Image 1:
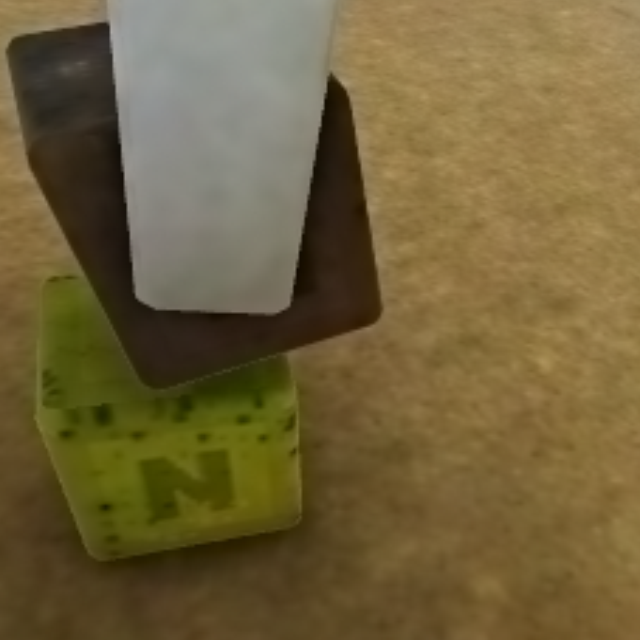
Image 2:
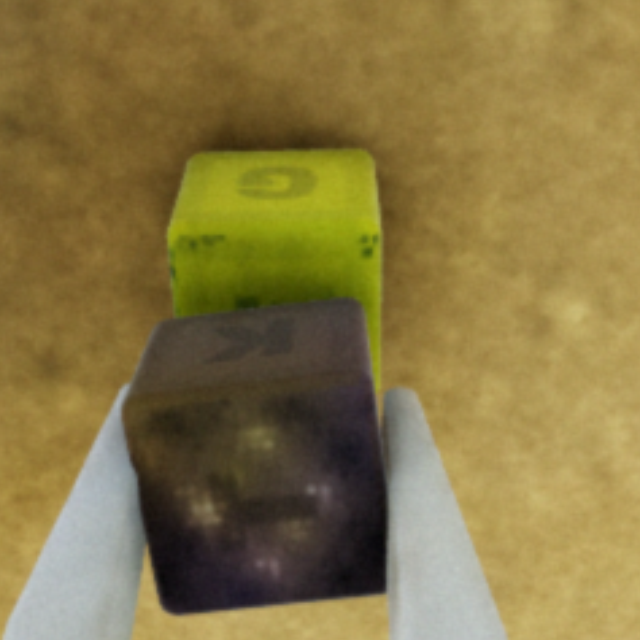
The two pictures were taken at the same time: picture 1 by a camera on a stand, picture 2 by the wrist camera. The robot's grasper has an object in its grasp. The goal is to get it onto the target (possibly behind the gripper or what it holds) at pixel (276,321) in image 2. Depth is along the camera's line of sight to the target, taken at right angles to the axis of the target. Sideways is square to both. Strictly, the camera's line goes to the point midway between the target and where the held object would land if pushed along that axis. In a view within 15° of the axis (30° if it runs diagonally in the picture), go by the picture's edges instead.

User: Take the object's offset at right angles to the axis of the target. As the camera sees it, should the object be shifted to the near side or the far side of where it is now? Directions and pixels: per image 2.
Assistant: the near side

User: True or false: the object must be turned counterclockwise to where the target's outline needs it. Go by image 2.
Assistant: False

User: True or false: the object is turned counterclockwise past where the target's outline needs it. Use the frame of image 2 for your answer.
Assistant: True

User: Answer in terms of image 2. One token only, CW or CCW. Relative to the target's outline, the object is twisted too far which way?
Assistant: CCW

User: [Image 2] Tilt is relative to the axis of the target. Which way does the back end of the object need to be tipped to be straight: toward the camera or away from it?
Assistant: The back end needs to be tipped away from the camera.

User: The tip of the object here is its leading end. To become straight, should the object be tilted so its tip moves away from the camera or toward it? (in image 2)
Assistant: It should be tilted so its tip moves toward the camera.

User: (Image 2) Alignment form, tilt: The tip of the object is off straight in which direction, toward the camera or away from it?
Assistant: The tip is off straight by 10° away from the camera.
